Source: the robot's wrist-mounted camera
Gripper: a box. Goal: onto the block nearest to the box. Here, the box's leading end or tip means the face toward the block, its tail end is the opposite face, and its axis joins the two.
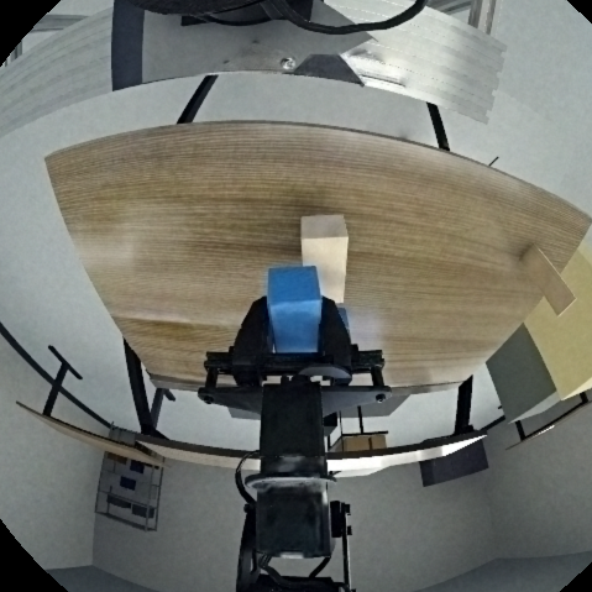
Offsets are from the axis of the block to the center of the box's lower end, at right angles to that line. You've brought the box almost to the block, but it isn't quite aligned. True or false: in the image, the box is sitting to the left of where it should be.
True
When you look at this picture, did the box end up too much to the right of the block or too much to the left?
left
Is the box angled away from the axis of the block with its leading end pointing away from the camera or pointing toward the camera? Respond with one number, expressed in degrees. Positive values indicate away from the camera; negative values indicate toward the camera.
0
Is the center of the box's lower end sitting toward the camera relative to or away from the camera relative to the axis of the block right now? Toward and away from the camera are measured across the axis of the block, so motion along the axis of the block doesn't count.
away
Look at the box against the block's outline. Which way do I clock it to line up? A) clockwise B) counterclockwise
B
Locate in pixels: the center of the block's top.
[324, 274]
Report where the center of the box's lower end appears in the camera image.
[293, 299]
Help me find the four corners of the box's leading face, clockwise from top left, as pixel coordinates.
[268, 265], [316, 264], [314, 326], [276, 327]
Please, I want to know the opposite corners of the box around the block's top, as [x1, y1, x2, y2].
[300, 236, 348, 305]
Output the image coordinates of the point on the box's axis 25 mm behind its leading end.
[293, 329]
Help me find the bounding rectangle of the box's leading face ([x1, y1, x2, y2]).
[268, 264, 316, 327]
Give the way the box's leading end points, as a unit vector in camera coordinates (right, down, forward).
[-0.05, -0.71, 0.70]
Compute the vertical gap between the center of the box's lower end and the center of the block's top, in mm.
16 mm
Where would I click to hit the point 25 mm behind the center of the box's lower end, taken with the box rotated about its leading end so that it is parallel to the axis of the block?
[293, 329]
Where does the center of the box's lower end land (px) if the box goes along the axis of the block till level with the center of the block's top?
[294, 283]
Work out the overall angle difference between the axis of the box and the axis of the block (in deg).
1 degree
